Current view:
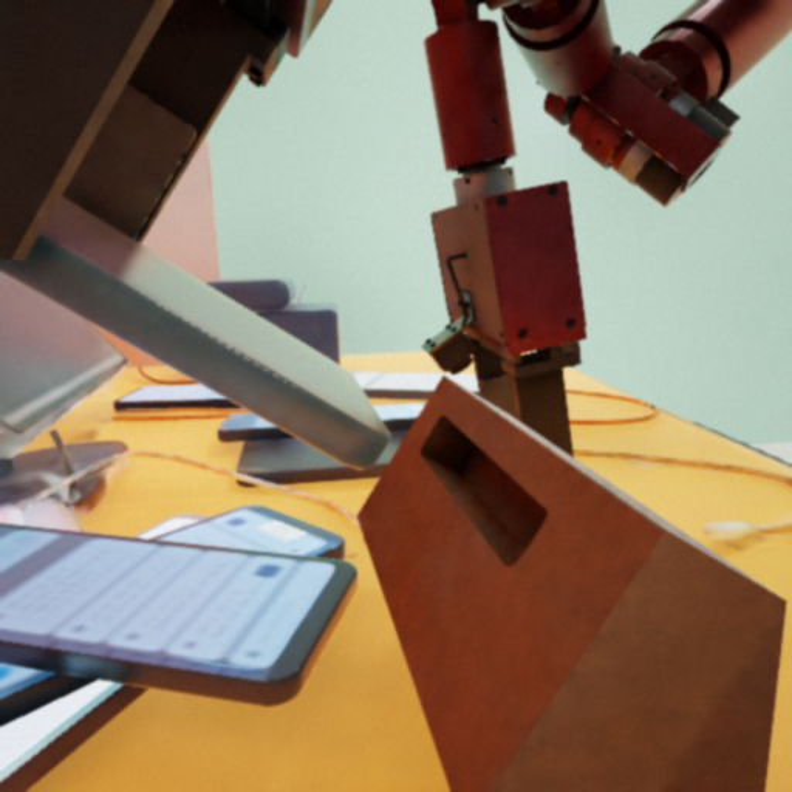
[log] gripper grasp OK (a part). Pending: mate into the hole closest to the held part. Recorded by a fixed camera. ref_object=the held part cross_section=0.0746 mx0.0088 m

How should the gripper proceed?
It's lined up and straight, so guide it straight in.
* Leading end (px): (362,415)
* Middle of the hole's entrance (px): (468,475)
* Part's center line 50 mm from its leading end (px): (170,302)
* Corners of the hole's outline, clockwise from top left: (442,413), (549,512), (510,573), (418,451)
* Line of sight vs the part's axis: 76 deg
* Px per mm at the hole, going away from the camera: 1.7
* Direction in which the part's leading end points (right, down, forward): [0.82, 0.50, 0.27]
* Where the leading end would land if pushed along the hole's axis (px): (468,475)
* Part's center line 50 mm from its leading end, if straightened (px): (167,307)
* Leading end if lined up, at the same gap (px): (362,415)
